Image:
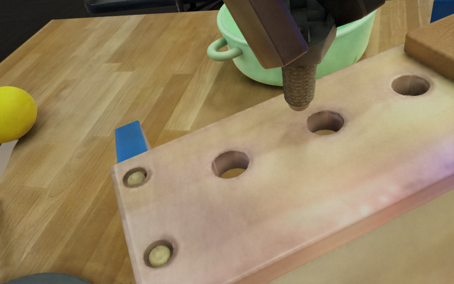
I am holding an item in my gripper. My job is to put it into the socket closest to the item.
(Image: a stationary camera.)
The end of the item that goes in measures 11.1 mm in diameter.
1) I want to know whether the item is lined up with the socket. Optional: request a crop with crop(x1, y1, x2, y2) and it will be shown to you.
crop(210, 0, 390, 180)
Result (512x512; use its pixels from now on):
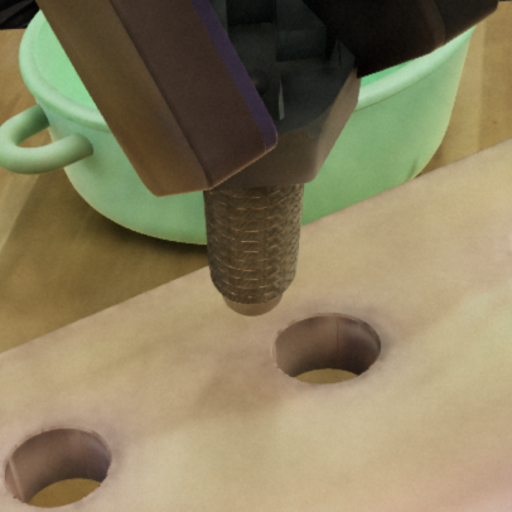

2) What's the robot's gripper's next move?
Tilt the item's upper end 3° left and 26° farther from the camera, pivoting on its lower end. Shift the item 9.2 mm right and 3.8 mm closer to the camera. Then guide it straight in.

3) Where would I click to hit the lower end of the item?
[252, 290]

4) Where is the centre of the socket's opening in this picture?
[324, 347]

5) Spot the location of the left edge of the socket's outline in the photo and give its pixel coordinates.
[272, 350]

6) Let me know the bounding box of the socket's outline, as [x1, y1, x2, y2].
[273, 314, 377, 382]

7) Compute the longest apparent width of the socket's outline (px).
105

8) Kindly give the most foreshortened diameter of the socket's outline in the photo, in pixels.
68

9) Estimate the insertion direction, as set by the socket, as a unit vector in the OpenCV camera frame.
[0.19, 0.71, 0.67]

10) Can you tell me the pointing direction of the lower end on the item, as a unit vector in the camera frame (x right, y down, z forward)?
[0.17, 0.34, 0.93]

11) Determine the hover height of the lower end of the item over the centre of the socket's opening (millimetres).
7.8

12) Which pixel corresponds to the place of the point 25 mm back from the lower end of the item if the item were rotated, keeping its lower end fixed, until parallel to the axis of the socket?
[238, 129]

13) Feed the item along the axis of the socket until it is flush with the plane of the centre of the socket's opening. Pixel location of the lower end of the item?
[256, 333]

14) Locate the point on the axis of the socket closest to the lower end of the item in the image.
[323, 303]
